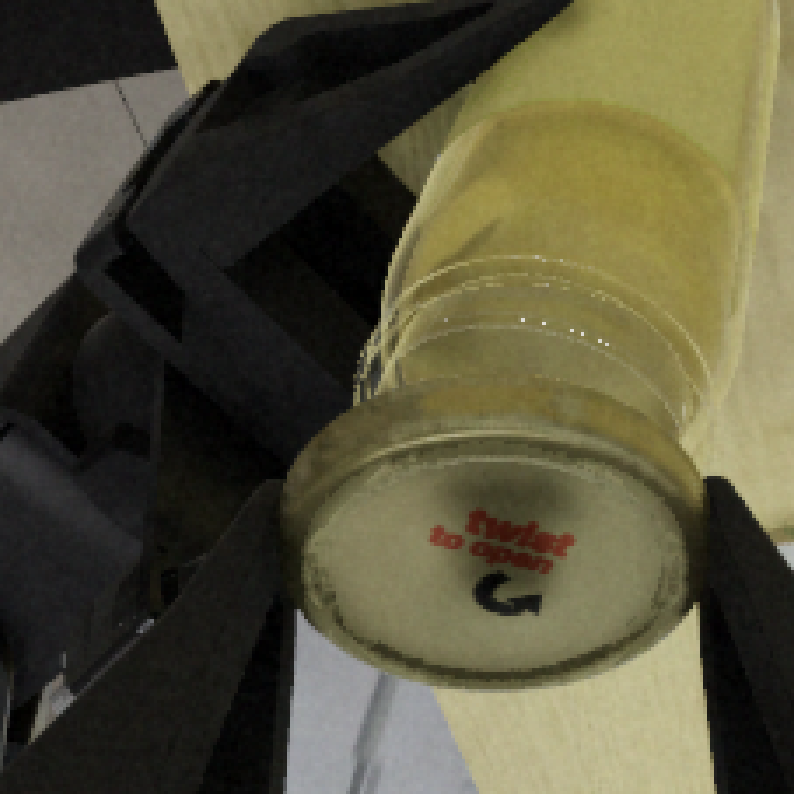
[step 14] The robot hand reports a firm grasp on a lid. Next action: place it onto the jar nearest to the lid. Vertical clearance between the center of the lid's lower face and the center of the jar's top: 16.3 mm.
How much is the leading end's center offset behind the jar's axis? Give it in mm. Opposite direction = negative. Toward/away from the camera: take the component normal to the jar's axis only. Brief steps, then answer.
Leading end at (494, 528), jar at (524, 453)
Gap along the axis ≈ 16.3 mm
Pushed straight on, it lands at (519, 440)
Its miss has a component of 11.1 px toward the viewer
Scale that way ≈ 4.86 px/mm
Offset = 11.1 / 4.86 = 2.3 mm
Answer: -2.3
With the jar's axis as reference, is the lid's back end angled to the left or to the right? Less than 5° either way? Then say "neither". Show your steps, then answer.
Leading end at (494, 528)
10 mm back along its center line: (494, 589)
If it were straight, that would be at (477, 588)
The difference has a component of 15.8 px to the right
At about 7.96 px/mm, that's 15.8 / 7.96 = 2.0 mm
Its back end leans asin(2.0 / 10) = 12° that way, so its leading end points to the left
Answer: Right
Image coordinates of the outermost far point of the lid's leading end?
(463, 651)
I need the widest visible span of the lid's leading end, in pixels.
430 px
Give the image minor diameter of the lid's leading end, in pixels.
282 px
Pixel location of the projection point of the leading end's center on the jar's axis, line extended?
(500, 541)
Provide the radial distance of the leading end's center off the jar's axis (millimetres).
2.6 mm
